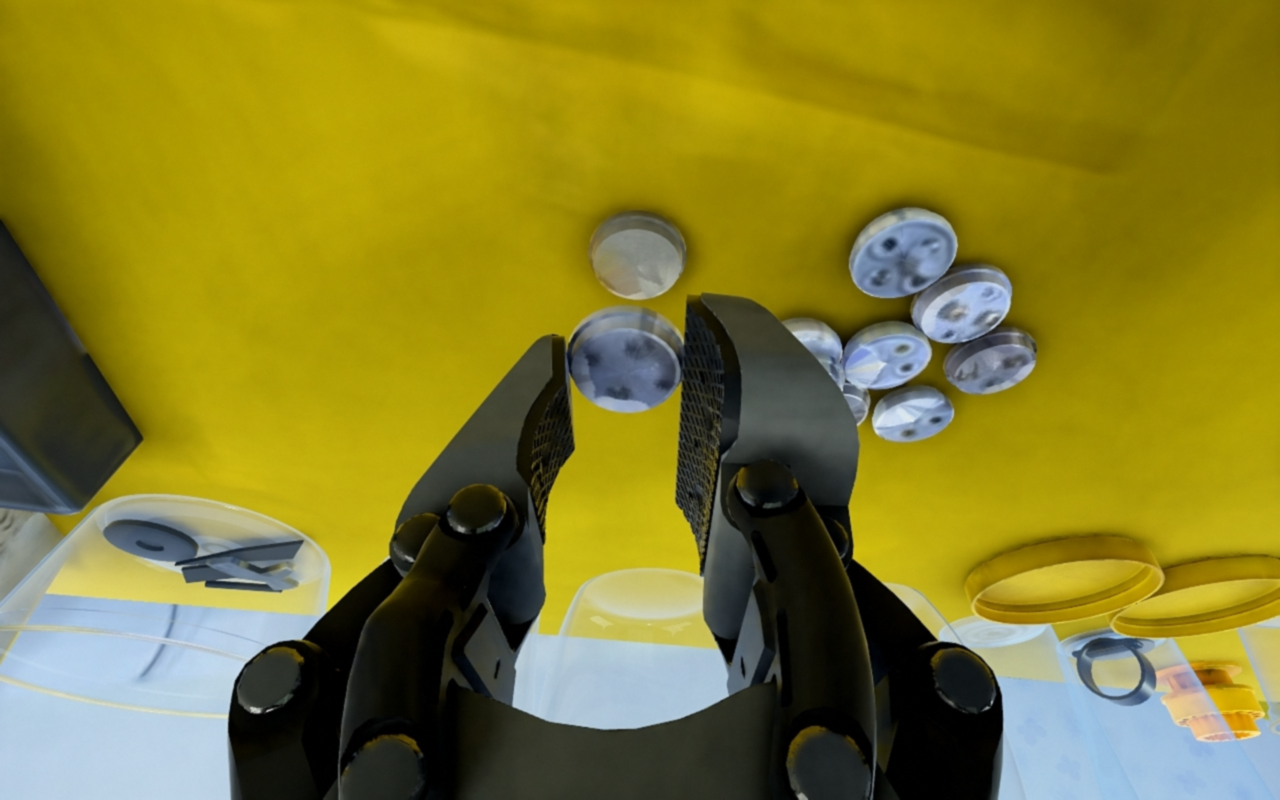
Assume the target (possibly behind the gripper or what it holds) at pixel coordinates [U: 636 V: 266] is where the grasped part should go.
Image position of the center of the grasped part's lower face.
(627, 353)
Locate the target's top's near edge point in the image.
(638, 228)
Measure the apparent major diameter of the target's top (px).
89
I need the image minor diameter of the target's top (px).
71
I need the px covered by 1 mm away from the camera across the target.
3.1
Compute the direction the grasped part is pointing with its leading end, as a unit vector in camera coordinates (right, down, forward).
[0.03, -0.67, 0.74]
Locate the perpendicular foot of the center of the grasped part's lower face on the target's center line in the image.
(633, 368)
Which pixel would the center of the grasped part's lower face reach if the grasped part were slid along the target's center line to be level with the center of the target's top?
(631, 251)
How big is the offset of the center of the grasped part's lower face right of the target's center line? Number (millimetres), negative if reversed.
-2
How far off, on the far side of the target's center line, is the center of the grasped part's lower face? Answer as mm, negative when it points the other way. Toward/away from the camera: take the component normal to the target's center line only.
-5
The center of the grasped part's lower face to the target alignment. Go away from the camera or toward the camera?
Away
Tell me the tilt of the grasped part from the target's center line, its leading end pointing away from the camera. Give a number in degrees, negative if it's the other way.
9
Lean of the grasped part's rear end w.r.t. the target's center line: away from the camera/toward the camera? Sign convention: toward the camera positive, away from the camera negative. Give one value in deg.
9
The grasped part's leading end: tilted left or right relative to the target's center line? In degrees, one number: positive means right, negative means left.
1
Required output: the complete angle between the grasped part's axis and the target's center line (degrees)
9
